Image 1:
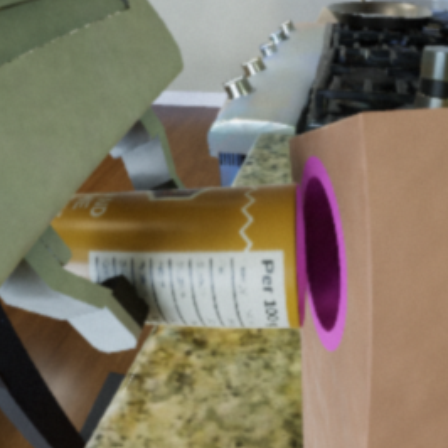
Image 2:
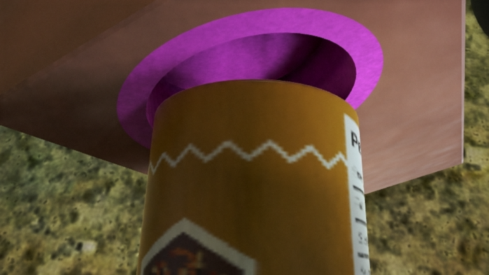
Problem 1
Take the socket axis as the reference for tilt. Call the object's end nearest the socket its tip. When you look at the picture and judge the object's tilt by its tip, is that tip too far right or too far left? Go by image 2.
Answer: The tip is too far right.

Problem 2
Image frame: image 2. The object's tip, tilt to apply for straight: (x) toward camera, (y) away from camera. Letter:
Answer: y

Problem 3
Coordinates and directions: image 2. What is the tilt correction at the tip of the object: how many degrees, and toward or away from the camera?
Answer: 4° away from the camera

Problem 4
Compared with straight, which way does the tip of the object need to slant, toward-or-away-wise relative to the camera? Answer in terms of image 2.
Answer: Away from the camera
